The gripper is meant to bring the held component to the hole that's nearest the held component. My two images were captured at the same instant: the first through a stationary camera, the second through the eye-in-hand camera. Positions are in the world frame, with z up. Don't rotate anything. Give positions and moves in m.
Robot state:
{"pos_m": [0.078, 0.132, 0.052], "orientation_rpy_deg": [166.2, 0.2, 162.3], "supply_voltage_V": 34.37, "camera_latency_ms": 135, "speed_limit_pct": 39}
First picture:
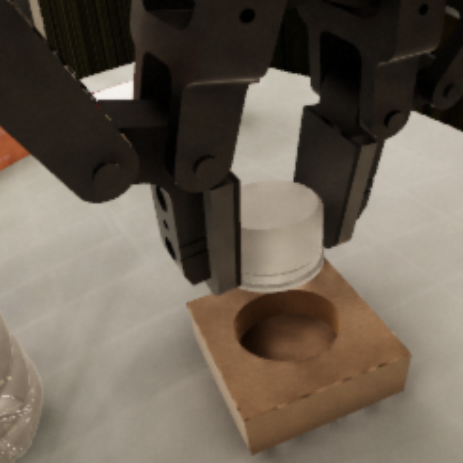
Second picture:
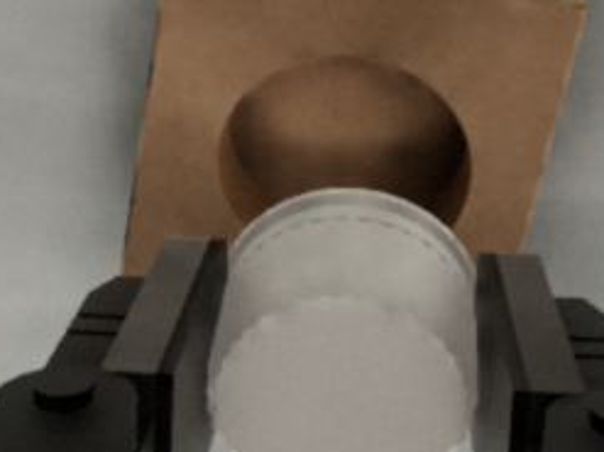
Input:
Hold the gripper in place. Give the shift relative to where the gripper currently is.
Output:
[0.000, 0.000, 0.000]
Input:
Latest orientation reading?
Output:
[166.2, 0.2, 162.3]
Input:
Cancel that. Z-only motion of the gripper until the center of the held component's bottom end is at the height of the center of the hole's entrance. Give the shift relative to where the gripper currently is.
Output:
[0.000, 0.000, -0.024]
